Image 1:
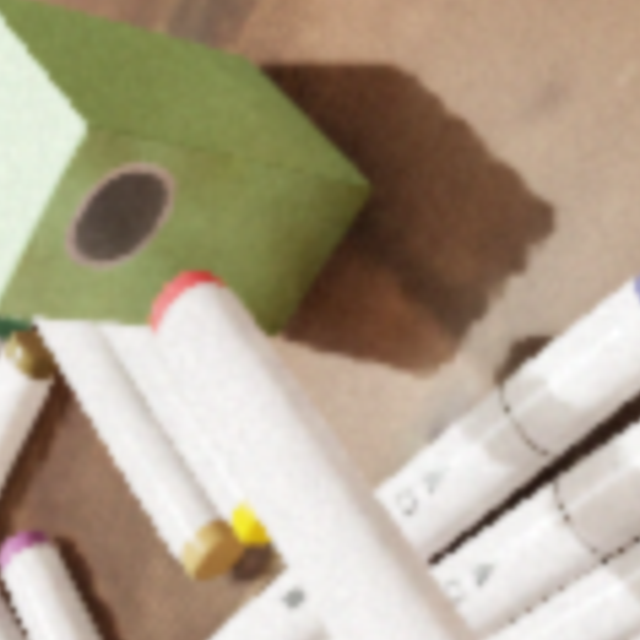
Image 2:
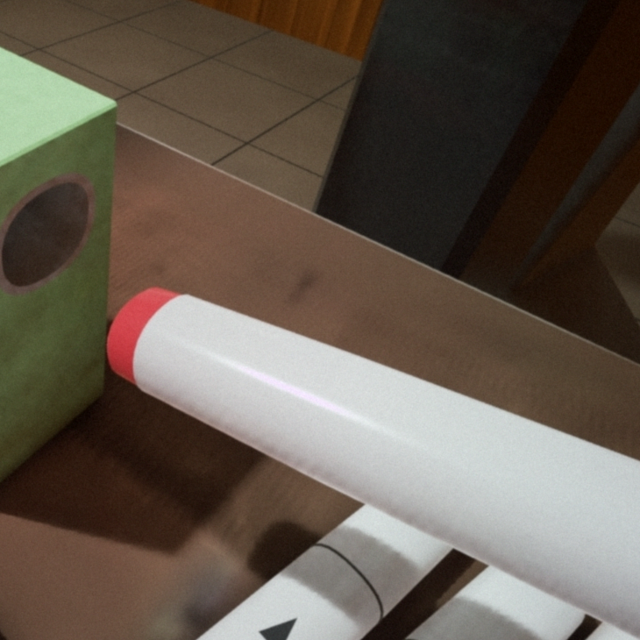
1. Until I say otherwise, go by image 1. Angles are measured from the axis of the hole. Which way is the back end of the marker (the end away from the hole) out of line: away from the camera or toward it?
Toward it

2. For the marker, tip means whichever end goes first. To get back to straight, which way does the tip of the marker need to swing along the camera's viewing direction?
Toward the camera

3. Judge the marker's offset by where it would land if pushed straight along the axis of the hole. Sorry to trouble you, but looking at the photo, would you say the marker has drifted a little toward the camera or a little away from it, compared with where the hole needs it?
away

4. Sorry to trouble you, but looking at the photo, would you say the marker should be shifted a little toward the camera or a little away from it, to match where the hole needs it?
toward

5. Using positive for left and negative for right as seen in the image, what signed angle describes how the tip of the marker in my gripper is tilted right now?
-3°
